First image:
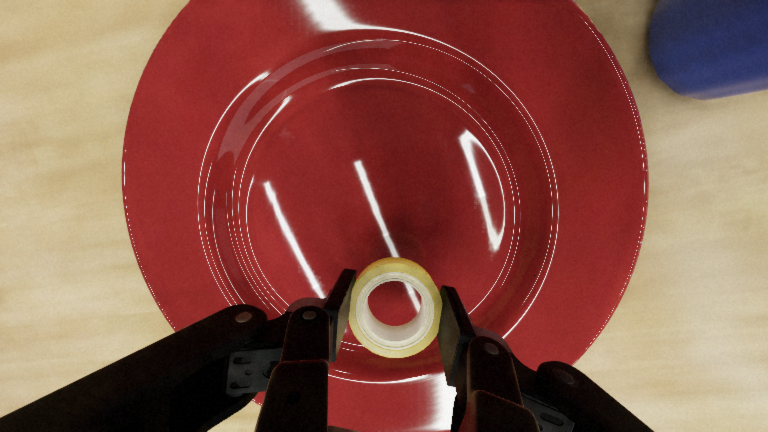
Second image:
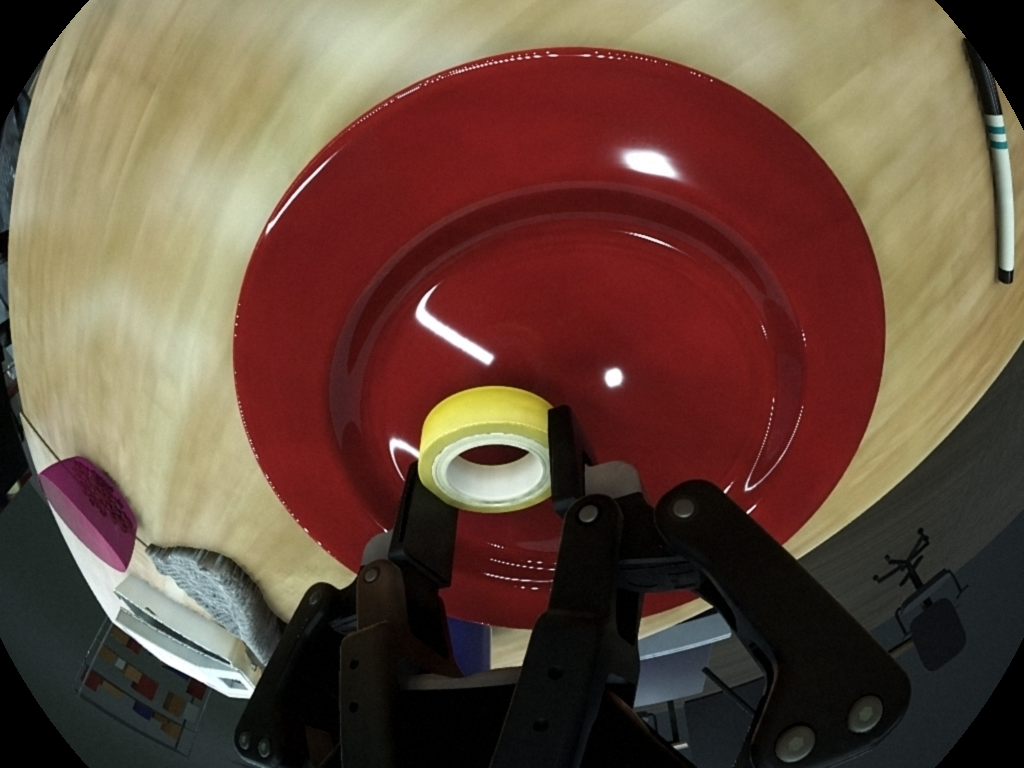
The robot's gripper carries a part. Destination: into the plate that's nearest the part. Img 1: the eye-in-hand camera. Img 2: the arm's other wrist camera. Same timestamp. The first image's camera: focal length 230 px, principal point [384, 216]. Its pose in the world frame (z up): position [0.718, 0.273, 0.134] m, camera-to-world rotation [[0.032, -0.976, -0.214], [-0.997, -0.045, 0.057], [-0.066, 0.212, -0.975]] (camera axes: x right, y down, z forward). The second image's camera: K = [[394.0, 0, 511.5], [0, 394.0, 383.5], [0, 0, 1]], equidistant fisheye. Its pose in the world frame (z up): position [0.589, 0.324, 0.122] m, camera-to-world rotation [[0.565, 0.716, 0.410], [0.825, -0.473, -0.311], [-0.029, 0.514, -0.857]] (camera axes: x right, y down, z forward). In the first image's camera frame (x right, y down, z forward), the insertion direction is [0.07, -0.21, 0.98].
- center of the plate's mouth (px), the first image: [368, 236]
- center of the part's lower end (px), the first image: [394, 299]
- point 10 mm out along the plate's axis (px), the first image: [365, 242]
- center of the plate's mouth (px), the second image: [580, 466]
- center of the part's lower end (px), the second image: [493, 438]
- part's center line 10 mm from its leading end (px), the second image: [494, 463]
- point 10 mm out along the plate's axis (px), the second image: [583, 486]
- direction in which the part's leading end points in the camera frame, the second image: [-0.06, -0.66, 0.75]
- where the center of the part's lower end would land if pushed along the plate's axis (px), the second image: [494, 426]
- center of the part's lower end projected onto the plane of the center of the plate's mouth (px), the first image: [394, 292]

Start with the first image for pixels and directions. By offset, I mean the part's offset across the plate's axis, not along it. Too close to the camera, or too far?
Too far.

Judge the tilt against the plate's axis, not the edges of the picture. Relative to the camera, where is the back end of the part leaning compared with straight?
Toward the camera

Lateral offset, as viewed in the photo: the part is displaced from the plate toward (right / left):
Right

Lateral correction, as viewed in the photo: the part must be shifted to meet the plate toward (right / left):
Left

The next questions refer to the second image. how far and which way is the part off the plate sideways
29.2 mm left

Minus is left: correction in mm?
29.2 mm
